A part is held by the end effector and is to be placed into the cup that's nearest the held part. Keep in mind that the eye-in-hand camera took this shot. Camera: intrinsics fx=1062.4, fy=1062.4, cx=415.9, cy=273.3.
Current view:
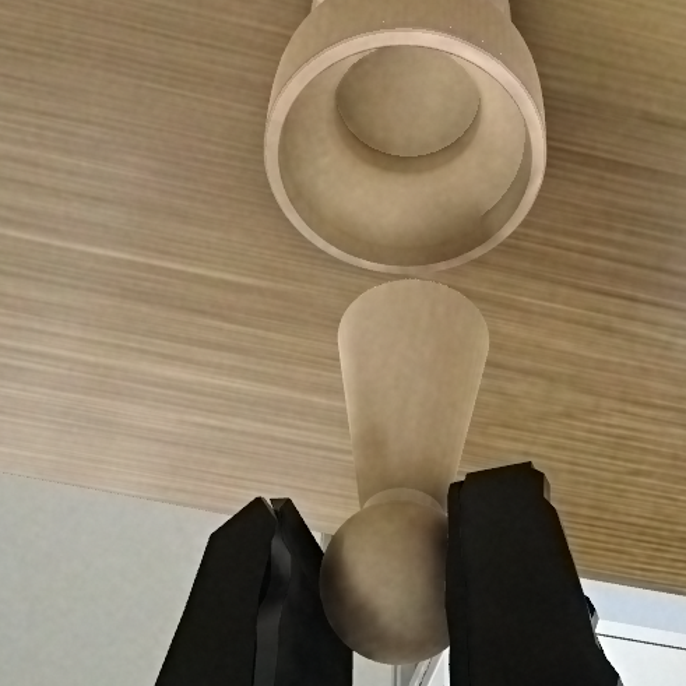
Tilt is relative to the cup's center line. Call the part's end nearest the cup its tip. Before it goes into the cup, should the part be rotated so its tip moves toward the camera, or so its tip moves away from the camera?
It should be rotated so its tip moves toward the camera.
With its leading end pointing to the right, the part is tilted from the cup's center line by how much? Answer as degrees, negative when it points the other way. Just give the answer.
+2
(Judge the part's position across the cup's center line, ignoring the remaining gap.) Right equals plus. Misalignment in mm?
2.1 mm
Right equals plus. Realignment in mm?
-2.1 mm
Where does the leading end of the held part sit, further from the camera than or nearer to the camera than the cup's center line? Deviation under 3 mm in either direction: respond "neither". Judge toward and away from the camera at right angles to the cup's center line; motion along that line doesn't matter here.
Further
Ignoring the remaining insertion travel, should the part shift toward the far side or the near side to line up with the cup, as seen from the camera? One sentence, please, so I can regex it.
It should shift toward the near side.
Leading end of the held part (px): (413, 340)
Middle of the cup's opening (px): (404, 162)
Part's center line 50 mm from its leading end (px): (398, 583)
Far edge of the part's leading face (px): (411, 397)
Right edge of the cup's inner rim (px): (531, 165)
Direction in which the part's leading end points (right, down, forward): [0.03, -0.56, 0.82]
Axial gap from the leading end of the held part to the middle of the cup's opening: 19.9 mm
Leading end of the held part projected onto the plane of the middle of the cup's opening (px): (414, 268)
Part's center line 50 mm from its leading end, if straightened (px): (409, 592)
